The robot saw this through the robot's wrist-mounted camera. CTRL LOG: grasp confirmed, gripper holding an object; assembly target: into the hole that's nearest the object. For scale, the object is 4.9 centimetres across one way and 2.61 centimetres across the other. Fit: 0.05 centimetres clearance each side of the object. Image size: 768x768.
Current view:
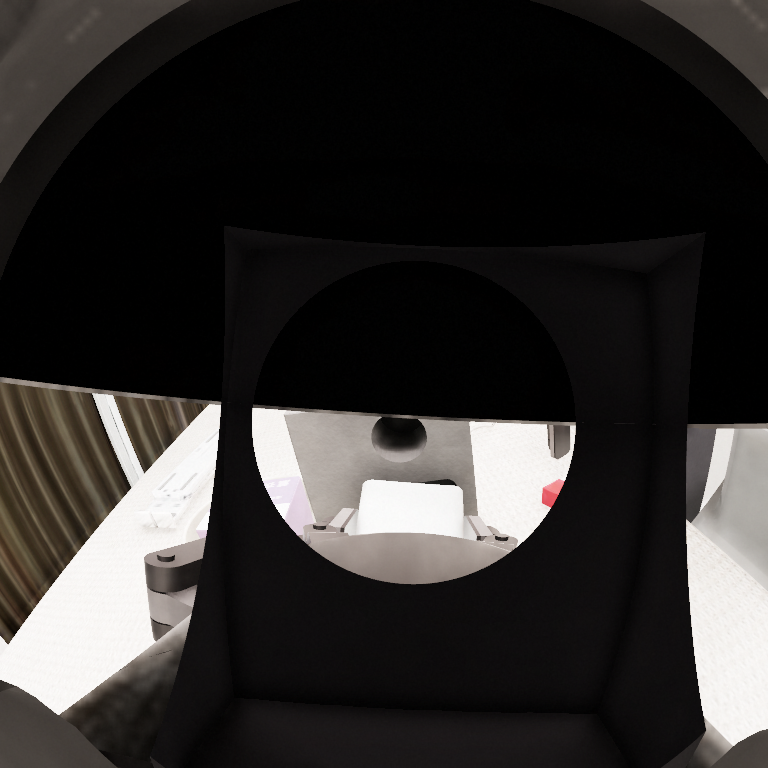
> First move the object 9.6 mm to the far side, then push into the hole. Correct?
No. Tilt the object's tail end 24° to the near side, pivoting on its leading end. Roll it 13° counterclockwise, as seen from its tail end. Then make that move, and slide it straight in.
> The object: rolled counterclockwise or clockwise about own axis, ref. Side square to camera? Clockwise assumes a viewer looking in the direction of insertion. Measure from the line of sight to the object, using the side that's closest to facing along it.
Clockwise
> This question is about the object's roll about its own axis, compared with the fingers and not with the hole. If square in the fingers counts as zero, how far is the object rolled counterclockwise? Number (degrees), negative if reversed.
-1
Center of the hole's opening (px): [411, 505]
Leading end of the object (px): [411, 496]
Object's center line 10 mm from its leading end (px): [410, 513]
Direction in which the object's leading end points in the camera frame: [0.10, -0.66, 0.75]
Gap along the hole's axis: 6.2 mm
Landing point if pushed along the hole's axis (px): [412, 490]
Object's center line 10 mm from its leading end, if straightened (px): [411, 508]
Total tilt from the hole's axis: 24°
